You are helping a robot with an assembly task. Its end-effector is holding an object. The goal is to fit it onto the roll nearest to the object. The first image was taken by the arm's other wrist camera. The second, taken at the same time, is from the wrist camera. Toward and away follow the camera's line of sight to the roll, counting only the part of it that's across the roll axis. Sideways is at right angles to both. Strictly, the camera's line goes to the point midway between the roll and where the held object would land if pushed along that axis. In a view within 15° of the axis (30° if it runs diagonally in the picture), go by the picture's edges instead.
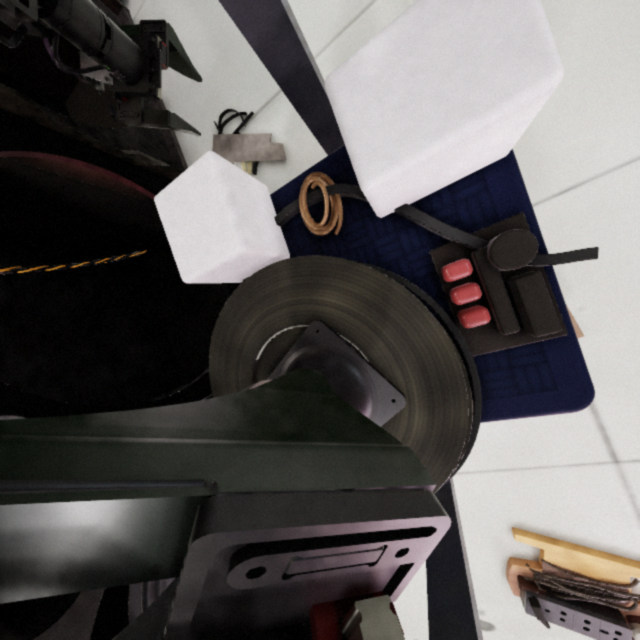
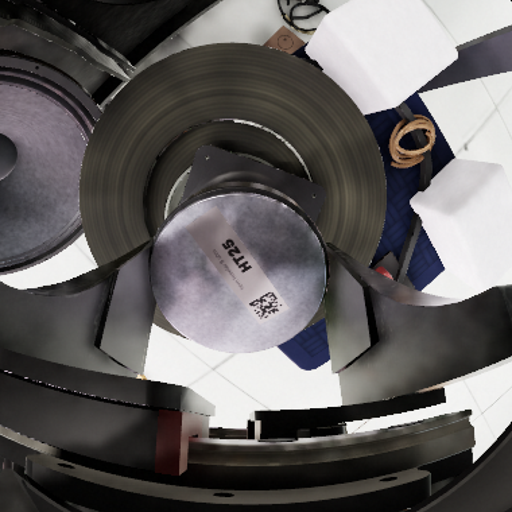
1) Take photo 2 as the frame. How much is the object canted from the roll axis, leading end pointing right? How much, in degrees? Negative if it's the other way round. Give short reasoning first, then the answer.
Leading end at (242, 226)
50 mm back along its center line: (240, 252)
If it were straight, that would be at (240, 250)
The difference has a component of 0.7 px left
At about 1.88 px/mm, that's 0.7 / 1.88 = 0.4 mm
Its rear end leans asin(0.4 / 50) = 0° that way
So: 0
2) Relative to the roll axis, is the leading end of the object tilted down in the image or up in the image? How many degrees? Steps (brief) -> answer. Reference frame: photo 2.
Leading end at (242, 226)
50 mm back along its center line: (240, 252)
If it were straight, that would be at (240, 250)
The difference has a component of 1.9 px down in the image
At about 1.77 px/mm, that's 1.9 / 1.77 = 1.1 mm
Its rear end leans asin(1.1 / 50) = 1° that way, so its leading end points up in the image
So: up, 1 degree
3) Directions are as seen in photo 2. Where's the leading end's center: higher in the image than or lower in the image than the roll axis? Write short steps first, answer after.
Leading end at (242, 226), roll at (228, 208)
Gap along the axis ≈ 1.3 mm
Pushed straight on, it lands at (242, 226)
Its miss has a component of 17.6 px down in the image
Scale that way ≈ 1.41 px/mm
Offset = 17.6 / 1.41 = 12.5 mm
So: lower
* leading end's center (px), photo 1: (326, 393)
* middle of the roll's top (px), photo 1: (310, 395)
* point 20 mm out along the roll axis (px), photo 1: (299, 406)
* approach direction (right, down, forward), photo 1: [0.38, -0.15, 0.91]
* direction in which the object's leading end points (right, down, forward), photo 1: [0.36, -0.17, 0.92]
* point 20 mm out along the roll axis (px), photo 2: (225, 214)
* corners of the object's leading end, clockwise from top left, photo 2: (200, 141), (327, 188), (279, 300), (164, 262)
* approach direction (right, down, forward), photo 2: [0.02, -0.26, 0.97]
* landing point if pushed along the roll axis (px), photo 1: (326, 392)
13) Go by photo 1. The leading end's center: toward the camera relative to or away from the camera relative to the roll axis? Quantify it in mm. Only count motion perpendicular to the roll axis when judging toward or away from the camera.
toward, 13.4 mm
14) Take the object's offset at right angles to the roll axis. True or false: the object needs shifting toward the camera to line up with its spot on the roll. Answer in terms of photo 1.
False
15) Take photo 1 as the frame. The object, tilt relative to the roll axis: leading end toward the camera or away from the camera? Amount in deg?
0 degrees
